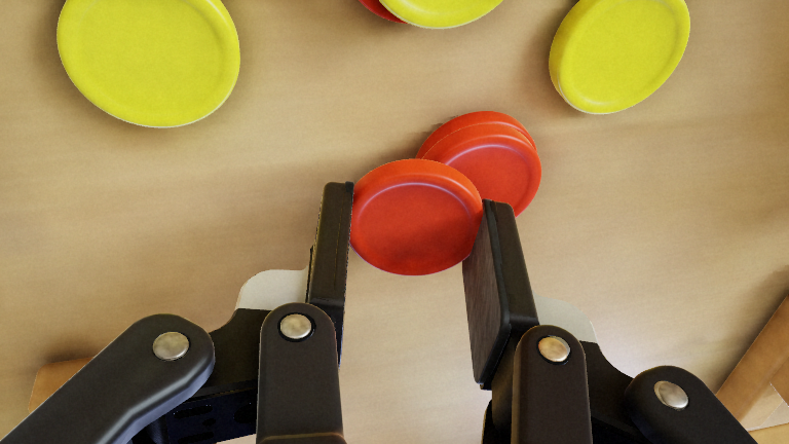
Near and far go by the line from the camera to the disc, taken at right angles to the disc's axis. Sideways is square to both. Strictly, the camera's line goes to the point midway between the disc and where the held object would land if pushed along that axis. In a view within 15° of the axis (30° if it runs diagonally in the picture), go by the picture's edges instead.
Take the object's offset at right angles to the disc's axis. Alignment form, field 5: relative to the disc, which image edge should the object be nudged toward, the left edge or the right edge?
Right edge
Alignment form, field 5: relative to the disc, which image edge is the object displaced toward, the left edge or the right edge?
Left edge
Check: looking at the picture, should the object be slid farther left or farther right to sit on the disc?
Farther right
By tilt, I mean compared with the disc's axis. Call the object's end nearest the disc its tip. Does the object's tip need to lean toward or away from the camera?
It needs to lean toward the camera.
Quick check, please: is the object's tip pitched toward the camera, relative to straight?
No
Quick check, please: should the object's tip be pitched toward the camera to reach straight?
Yes
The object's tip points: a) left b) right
b
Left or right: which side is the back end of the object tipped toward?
Left
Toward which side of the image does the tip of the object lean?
Right
